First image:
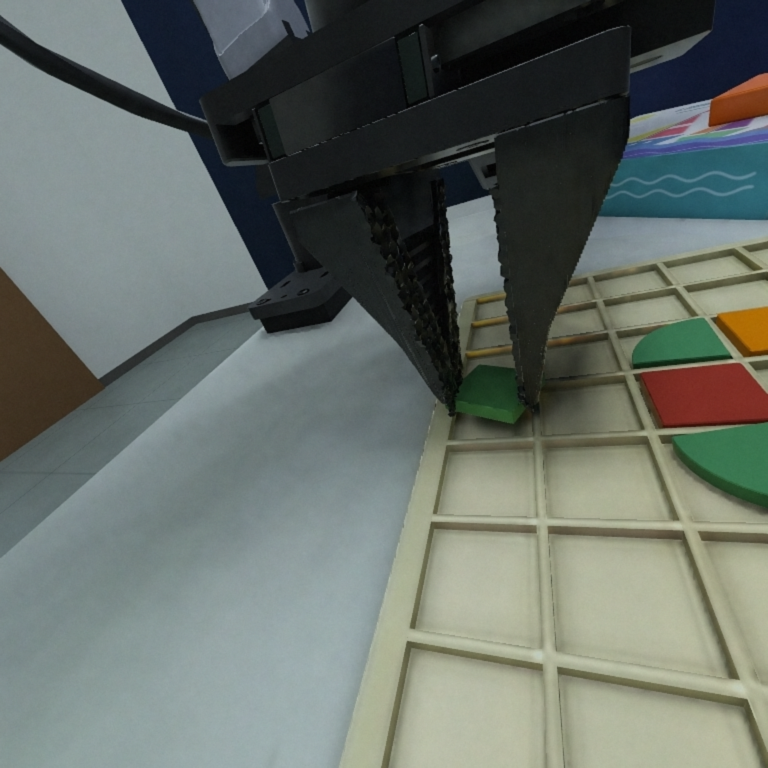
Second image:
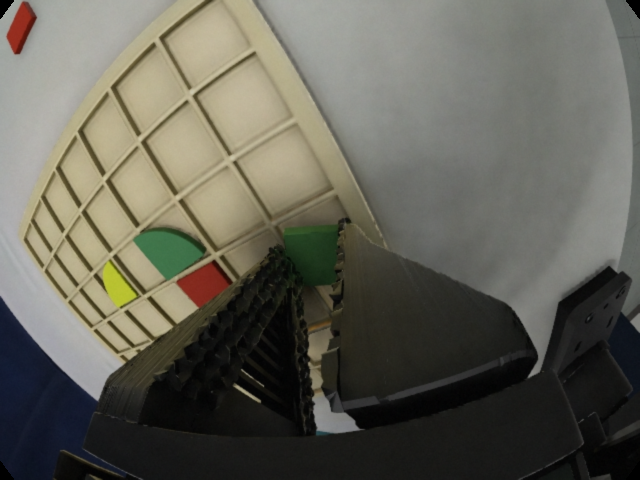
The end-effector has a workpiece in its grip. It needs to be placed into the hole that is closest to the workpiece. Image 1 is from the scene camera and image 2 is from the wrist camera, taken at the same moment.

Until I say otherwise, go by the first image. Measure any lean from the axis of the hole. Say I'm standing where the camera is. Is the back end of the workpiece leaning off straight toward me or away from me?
Away
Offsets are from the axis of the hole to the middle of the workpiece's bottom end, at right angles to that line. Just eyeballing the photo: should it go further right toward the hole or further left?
It should go further left.
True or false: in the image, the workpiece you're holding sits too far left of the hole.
False
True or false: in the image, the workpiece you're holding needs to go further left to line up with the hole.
True
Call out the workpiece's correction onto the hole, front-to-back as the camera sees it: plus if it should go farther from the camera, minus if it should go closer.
-3 mm
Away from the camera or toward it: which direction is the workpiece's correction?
Toward the camera.
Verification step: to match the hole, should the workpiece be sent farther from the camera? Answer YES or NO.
NO
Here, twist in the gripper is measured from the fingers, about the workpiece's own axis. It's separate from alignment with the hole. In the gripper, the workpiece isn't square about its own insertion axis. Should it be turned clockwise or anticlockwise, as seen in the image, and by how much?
anticlockwise, 17.8°
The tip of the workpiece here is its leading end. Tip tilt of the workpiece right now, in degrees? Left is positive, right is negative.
+2.9°
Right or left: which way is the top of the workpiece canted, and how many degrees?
Right, 2.9 degrees
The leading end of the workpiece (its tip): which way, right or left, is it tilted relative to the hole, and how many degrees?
Left, 2.9°
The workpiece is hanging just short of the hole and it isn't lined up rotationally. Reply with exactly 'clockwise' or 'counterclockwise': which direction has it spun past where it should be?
clockwise
